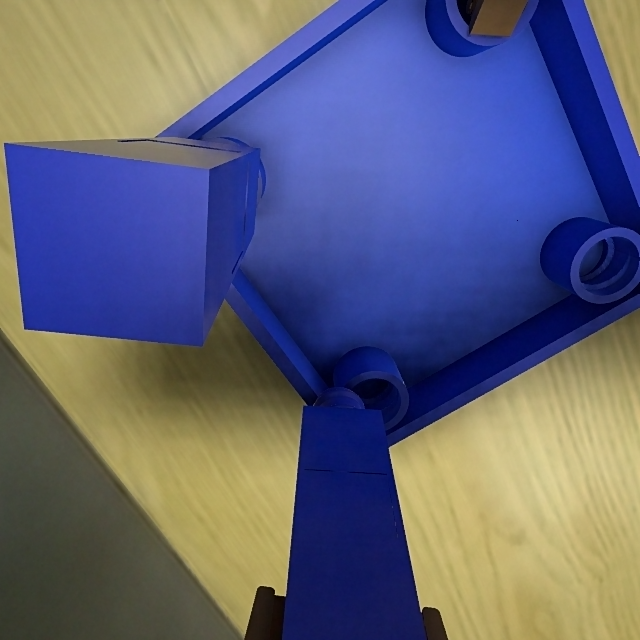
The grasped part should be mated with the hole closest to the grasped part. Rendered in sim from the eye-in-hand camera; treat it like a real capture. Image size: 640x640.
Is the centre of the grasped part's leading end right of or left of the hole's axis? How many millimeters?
left, 15.4 mm

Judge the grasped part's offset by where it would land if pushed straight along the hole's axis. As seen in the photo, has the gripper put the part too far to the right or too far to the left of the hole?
It has put it too far to the left.

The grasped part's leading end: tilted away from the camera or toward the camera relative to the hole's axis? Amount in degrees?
away, 1.2°

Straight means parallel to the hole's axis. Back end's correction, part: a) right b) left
a
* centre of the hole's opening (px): (373, 403)
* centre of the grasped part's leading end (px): (338, 406)
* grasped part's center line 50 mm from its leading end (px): (341, 485)
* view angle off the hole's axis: 32.7°
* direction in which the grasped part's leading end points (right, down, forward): [0.01, -0.36, 0.93]

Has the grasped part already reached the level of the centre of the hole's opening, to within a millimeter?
yes
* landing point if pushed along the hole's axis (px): (338, 405)
